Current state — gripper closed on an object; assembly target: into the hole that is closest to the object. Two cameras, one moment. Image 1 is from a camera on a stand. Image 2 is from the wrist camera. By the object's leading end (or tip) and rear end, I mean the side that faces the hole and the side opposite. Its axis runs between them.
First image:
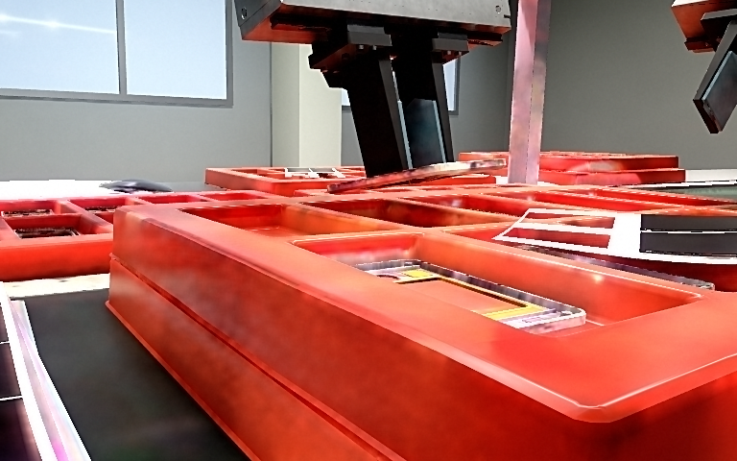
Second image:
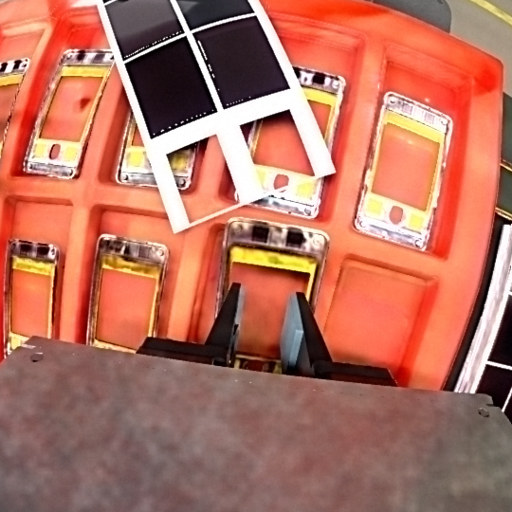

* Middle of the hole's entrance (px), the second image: (242, 342)

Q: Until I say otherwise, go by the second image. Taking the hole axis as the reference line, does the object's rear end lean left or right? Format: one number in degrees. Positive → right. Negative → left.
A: 0.9

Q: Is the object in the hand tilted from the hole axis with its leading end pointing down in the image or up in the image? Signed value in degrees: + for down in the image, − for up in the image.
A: -10.8
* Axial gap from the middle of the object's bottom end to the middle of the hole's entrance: 0.0185 m
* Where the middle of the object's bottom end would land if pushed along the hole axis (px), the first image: (410, 216)
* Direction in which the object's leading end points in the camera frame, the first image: [0.13, 0.99, 0.03]
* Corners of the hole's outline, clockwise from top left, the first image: (296, 202), (381, 198), (521, 221), (423, 230)
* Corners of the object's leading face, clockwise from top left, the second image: (227, 215), (330, 231), (292, 396), (208, 386)

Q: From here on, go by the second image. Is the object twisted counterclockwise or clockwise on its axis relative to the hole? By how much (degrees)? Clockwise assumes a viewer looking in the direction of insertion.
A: 3.3 degrees counterclockwise

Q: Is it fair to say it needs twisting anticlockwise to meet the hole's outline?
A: No
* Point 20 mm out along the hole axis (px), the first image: (399, 176)
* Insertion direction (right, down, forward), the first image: [-0.02, 0.99, 0.15]
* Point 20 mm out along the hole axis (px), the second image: (239, 353)
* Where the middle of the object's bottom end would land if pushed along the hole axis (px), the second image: (263, 308)
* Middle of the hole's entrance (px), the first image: (398, 211)
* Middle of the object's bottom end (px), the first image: (411, 182)
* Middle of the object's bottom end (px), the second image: (263, 315)

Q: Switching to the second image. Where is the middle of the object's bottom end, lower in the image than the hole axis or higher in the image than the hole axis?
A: Higher

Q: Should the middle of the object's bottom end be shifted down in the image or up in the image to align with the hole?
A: Down

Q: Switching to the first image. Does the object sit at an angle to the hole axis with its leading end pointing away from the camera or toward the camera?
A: Toward
